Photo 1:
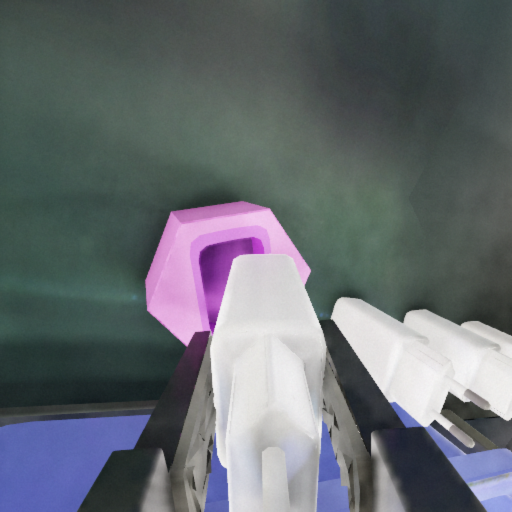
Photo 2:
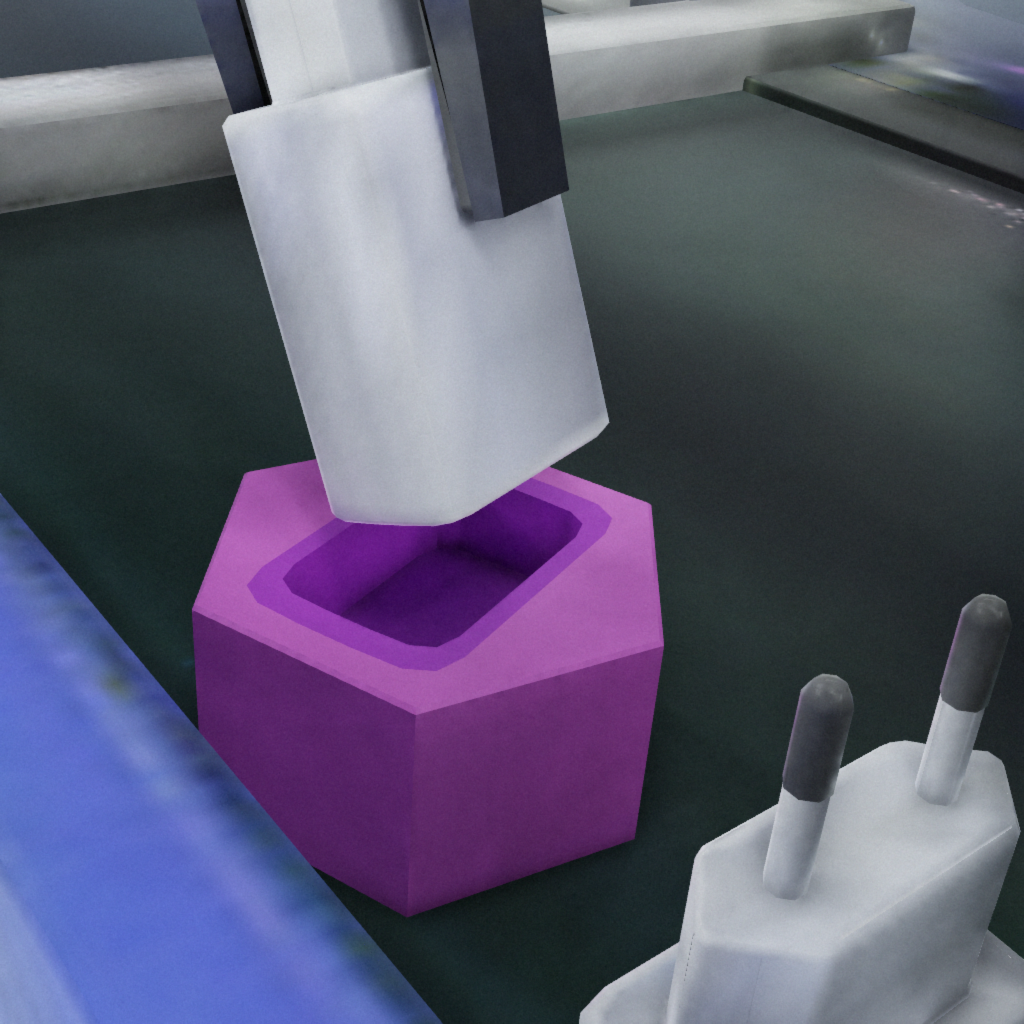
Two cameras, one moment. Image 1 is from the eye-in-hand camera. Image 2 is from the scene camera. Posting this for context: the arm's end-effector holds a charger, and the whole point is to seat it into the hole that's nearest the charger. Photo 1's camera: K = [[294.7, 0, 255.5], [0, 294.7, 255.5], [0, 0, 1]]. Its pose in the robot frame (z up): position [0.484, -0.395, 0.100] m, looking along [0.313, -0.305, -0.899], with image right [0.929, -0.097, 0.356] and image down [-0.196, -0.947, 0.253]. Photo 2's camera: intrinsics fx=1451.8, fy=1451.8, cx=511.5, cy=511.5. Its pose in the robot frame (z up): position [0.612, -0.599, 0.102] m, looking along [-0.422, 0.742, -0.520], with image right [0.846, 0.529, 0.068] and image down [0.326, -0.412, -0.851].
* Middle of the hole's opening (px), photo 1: (236, 289)
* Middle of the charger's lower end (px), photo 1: (263, 301)
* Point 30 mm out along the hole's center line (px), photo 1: (262, 319)
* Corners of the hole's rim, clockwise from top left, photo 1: (196, 246), (262, 234), (271, 324), (212, 341)
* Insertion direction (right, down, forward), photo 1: [-0.36, -0.25, 0.90]
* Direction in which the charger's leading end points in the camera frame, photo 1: [0.00, -0.28, 0.96]
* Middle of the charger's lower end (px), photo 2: (475, 473)
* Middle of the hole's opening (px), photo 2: (439, 550)
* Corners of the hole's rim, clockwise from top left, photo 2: (266, 583), (442, 462), (595, 519), (434, 658)
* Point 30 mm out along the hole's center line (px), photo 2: (448, 367)
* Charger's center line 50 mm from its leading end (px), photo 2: (386, 113)
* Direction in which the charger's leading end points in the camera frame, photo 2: [0.22, 0.92, 0.31]
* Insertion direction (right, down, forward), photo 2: [-0.07, 0.85, 0.52]
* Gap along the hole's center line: 15.7 mm
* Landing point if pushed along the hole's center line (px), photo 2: (470, 566)
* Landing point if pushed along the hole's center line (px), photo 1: (250, 287)
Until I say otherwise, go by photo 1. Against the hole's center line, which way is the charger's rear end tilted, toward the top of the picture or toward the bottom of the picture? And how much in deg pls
0 deg
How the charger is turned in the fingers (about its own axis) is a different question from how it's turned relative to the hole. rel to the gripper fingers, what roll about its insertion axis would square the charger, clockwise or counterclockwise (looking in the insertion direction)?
counterclockwise
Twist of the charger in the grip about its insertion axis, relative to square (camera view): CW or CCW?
CW
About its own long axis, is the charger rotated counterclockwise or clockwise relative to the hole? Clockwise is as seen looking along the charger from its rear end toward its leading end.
Clockwise
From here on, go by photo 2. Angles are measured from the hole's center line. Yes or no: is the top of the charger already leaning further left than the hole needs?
yes
